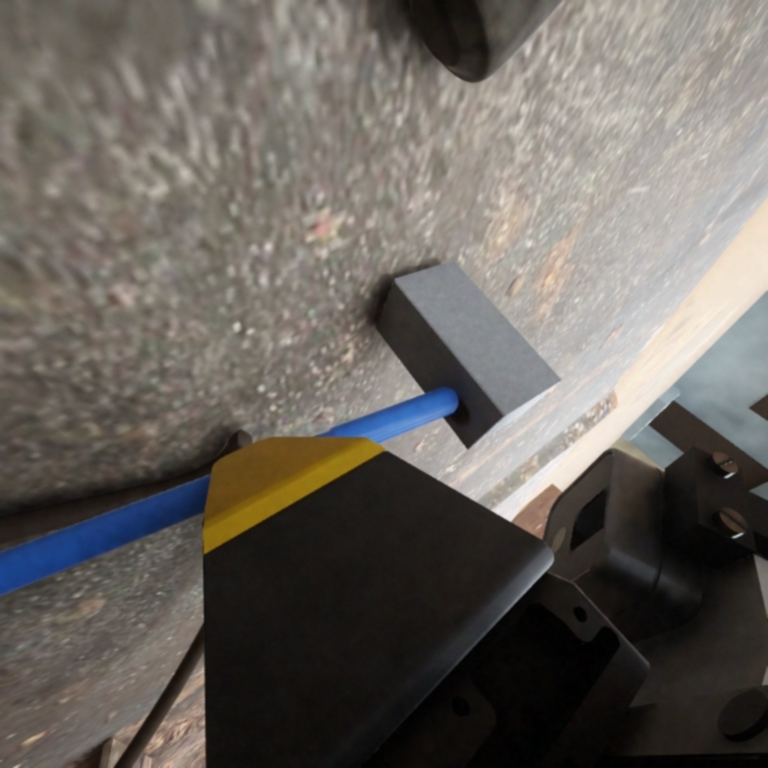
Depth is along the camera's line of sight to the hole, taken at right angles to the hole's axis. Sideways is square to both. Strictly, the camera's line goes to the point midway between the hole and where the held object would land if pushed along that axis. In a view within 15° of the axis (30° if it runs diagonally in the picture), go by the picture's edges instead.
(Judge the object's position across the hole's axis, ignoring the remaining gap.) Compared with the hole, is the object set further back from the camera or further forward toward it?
Further forward
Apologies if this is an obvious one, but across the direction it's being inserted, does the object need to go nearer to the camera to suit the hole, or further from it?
further
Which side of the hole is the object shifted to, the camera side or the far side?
The camera side, 2 mm.
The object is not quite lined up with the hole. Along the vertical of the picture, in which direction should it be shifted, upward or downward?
Downward
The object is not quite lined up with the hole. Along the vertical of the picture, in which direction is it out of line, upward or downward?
Upward
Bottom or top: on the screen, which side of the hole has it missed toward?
top
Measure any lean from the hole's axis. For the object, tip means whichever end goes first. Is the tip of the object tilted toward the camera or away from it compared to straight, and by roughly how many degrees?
Toward the camera, 2°
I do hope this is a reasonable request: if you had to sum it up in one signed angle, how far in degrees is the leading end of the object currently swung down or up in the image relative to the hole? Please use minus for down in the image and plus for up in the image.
-6°
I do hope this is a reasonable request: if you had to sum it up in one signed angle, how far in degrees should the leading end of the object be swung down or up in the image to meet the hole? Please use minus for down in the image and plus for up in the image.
+6°
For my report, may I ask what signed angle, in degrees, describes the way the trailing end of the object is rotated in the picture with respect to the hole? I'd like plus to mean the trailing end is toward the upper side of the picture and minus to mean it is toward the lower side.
+6°
